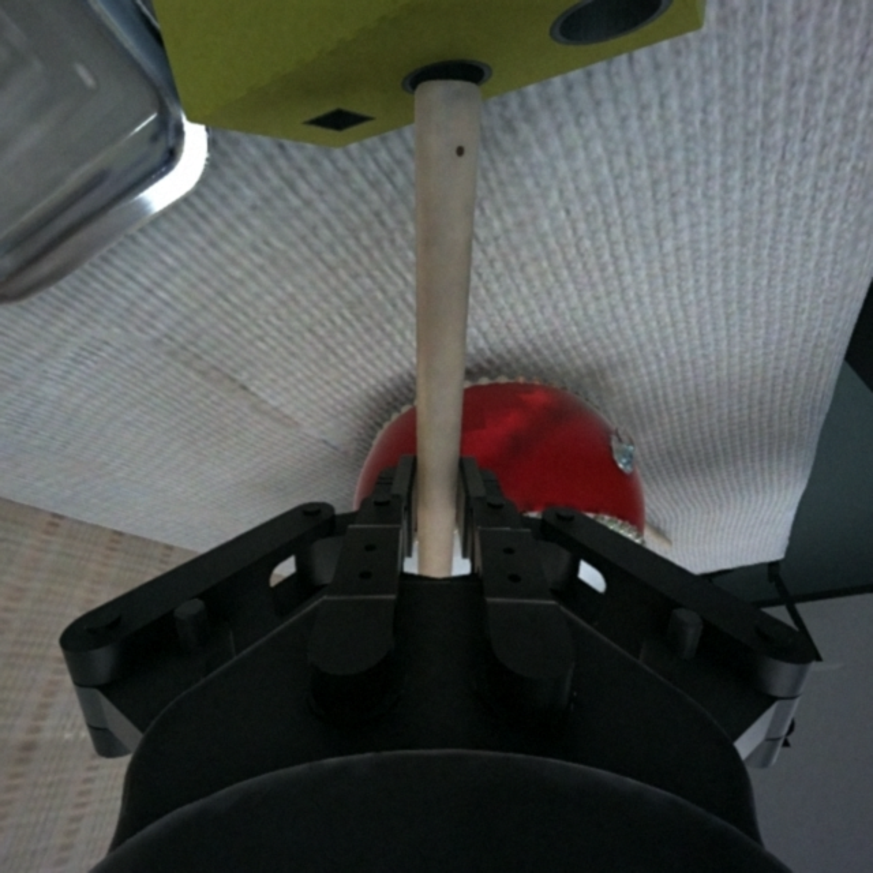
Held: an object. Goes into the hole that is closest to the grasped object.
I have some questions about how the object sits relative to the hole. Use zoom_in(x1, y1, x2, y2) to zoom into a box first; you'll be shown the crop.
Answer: zoom_in(250, 0, 610, 360)
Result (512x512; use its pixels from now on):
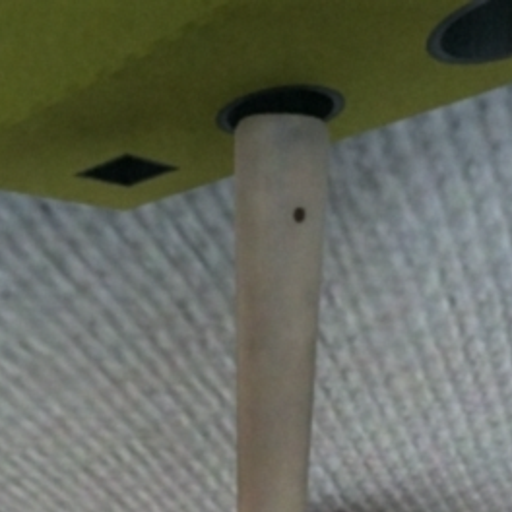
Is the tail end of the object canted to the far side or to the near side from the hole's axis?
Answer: far side
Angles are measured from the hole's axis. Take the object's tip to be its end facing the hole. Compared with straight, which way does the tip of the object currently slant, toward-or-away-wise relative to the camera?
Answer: Toward the camera
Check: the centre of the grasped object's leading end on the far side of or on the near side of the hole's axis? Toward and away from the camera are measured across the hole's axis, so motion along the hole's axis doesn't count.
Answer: near side
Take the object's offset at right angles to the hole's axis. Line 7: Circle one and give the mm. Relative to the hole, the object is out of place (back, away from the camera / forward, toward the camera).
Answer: Forward, toward the camera, 9.1 mm
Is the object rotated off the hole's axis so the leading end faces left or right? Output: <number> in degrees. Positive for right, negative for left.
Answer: 7
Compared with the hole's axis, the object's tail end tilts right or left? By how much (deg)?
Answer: 7° left
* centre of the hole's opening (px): (280, 113)
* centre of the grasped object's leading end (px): (282, 117)
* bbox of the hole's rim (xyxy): [226, 89, 334, 133]
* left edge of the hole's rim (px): (226, 121)
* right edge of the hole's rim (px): (335, 105)
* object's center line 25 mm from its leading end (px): (277, 294)
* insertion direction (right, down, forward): [-0.10, -0.91, -0.40]
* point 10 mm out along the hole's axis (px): (285, 183)
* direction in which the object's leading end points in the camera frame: [0.02, -0.83, -0.55]
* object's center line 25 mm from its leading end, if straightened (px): (295, 293)
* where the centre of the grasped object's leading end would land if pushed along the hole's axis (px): (280, 91)
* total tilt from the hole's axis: 12°
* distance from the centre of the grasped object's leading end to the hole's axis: 9.1 mm
